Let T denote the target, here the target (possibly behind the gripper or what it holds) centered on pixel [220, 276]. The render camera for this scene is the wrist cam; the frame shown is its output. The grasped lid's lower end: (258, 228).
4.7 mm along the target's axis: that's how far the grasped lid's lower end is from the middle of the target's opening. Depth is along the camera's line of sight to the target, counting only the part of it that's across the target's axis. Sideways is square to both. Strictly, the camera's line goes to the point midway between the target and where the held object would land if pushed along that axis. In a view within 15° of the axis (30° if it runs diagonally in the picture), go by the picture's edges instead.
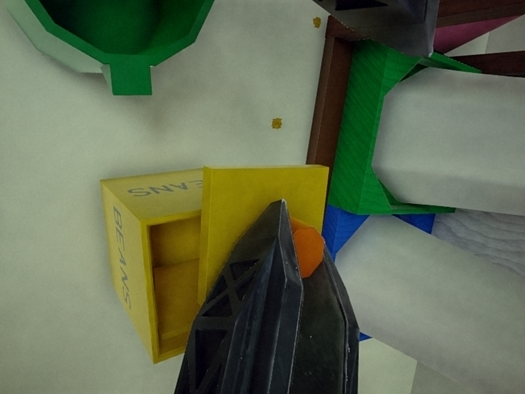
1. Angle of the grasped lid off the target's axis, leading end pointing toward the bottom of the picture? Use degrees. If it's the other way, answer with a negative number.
-0.3
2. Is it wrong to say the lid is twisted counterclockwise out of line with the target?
Yes
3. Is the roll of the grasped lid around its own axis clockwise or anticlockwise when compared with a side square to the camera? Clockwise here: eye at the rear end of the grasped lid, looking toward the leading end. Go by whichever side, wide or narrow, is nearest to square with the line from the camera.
anticlockwise
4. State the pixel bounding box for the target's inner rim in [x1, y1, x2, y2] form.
[147, 201, 275, 357]
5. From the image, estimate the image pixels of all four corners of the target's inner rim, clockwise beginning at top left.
(147, 225), (275, 201), (274, 314), (159, 357)
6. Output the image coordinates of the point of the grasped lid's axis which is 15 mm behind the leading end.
(282, 242)
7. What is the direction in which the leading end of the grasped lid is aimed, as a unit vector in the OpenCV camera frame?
[-0.53, -0.23, 0.82]
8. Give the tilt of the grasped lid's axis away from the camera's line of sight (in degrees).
36.9
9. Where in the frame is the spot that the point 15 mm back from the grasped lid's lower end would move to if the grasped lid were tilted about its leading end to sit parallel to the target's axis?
(283, 242)
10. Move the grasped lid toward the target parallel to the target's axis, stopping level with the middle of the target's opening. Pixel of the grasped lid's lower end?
(251, 224)
